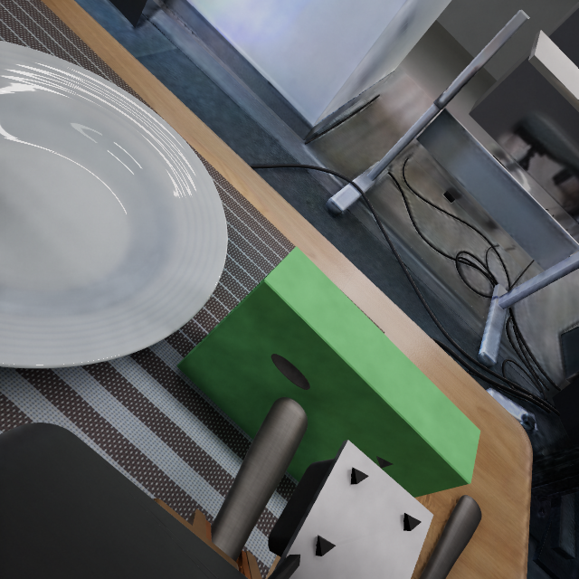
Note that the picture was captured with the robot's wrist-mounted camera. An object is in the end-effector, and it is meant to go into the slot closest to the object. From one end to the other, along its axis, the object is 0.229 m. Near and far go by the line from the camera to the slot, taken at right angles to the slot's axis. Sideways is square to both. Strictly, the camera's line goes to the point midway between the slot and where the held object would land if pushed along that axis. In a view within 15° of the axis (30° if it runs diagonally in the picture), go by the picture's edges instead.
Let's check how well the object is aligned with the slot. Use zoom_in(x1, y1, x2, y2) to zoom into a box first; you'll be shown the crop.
zoom_in(130, 290, 410, 570)
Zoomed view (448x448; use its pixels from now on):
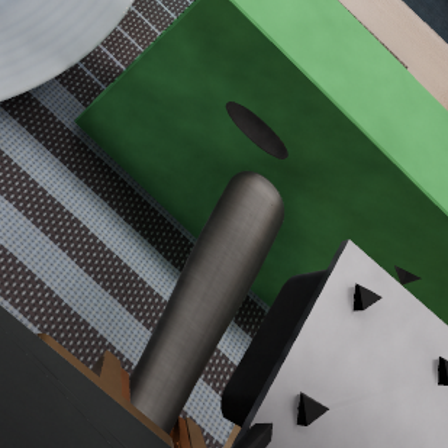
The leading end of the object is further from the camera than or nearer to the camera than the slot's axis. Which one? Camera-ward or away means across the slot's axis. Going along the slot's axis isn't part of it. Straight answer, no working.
further
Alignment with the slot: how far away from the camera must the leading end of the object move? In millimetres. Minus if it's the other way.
-3.1
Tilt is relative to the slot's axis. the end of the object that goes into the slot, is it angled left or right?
left
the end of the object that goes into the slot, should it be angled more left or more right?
right
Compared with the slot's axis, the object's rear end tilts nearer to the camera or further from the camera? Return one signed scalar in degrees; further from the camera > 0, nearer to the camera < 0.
-2
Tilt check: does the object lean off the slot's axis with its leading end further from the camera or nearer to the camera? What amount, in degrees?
2° further
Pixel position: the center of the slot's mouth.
[256, 130]
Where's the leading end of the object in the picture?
[267, 181]
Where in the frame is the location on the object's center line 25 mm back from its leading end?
[231, 247]
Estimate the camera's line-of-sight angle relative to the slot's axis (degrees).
51
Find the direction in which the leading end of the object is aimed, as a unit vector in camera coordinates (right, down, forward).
[0.39, -0.51, 0.77]
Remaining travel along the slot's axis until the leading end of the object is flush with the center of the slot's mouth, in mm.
11.0 mm
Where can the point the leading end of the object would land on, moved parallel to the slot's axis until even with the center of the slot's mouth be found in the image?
[282, 156]
